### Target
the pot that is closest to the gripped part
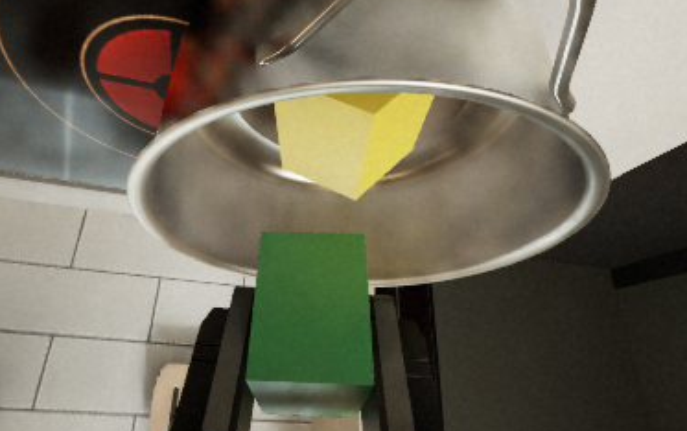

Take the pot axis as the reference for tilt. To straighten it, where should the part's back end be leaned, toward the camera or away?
It should be leaned away from the camera.

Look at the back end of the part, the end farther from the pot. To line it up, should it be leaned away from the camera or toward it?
Away

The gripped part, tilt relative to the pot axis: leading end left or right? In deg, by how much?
Left, 1 degree

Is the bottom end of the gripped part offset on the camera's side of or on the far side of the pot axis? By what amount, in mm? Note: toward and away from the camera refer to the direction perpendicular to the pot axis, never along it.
Far side, 4.5 mm

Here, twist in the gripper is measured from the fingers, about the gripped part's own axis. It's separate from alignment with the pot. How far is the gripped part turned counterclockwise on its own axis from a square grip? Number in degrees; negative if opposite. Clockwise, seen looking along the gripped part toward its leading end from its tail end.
2

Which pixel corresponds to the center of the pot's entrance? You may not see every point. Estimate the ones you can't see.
(350, 233)

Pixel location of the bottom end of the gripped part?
(312, 268)

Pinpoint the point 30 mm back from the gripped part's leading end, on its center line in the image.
(310, 372)

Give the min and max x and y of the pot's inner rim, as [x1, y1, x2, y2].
[141, 94, 594, 285]

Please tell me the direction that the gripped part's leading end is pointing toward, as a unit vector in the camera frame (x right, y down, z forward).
[0.05, -0.83, 0.55]

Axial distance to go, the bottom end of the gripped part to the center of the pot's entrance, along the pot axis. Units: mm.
9.3 mm

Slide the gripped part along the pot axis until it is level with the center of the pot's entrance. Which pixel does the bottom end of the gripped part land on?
(313, 238)

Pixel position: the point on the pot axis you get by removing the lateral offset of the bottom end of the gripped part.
(350, 263)
